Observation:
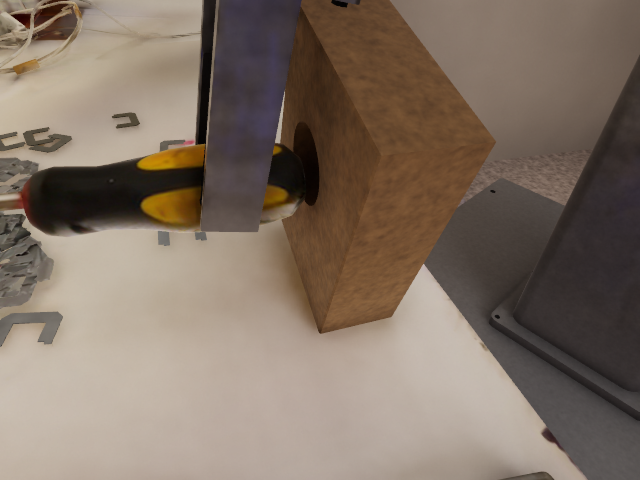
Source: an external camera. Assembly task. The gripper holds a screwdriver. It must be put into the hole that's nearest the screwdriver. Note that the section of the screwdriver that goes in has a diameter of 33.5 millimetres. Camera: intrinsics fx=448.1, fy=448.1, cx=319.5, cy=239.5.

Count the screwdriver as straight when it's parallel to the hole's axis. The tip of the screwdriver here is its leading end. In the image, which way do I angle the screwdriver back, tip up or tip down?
Tip up
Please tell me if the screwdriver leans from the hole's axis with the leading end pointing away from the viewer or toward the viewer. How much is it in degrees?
toward, 5°
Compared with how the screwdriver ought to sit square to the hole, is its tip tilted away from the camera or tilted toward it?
Toward it
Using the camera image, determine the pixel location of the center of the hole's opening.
(305, 164)
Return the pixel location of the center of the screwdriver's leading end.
(302, 178)
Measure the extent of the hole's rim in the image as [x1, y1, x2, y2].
[293, 120, 319, 205]
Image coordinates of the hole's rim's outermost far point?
(294, 166)
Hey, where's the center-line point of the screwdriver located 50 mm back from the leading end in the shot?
(173, 191)
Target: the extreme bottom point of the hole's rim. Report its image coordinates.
(310, 206)
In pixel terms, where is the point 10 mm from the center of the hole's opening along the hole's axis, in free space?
(281, 167)
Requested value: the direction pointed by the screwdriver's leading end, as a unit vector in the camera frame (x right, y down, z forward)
[0.97, -0.13, 0.22]
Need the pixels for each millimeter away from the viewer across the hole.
0.7
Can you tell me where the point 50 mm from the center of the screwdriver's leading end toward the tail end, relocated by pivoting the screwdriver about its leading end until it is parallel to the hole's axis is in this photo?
(174, 195)
